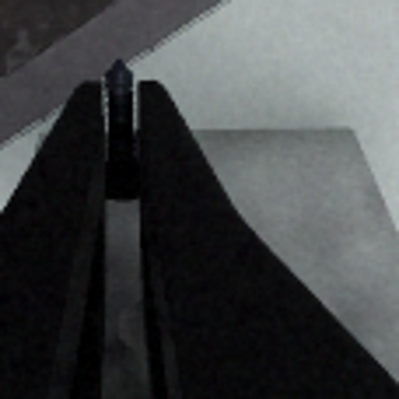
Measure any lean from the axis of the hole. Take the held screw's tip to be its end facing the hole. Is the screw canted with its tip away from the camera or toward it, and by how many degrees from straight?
Tip away from the camera, 4°

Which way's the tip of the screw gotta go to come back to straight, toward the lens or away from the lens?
Toward

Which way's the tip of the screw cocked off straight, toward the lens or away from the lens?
Away

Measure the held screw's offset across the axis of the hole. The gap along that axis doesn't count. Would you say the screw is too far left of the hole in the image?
Yes

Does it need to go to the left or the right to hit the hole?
right

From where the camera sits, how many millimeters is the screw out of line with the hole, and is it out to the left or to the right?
2.9 mm, to the left

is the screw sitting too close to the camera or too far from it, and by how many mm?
too far from the camera, 3.6 mm
